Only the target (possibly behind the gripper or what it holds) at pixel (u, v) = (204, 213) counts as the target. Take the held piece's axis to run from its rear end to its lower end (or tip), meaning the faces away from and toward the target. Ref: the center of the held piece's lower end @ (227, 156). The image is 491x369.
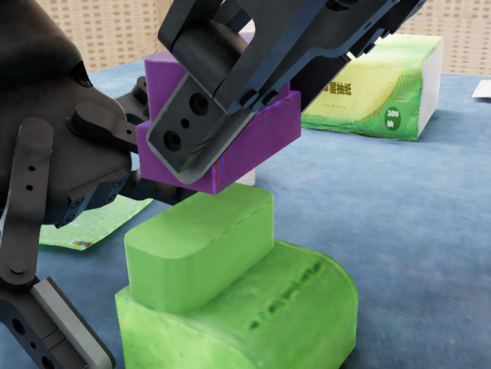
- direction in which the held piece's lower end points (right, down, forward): [0.03, 0.92, 0.40]
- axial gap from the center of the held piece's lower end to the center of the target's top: 14.4 mm
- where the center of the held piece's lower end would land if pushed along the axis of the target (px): (228, 191)
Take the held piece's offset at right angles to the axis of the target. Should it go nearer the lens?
Yes
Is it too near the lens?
No
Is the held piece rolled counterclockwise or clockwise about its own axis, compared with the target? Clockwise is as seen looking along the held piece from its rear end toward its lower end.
counterclockwise
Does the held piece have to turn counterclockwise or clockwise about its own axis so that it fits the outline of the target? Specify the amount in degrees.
clockwise, 4°
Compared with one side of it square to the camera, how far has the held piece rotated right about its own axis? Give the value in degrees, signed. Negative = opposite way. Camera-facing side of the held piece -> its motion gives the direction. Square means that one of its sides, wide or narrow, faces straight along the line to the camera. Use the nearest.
-33
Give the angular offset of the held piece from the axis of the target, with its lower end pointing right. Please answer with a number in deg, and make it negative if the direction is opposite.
0
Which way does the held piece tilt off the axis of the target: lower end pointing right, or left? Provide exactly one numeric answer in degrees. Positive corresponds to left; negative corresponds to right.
0
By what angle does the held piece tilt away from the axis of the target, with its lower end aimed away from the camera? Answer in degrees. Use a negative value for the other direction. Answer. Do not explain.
1
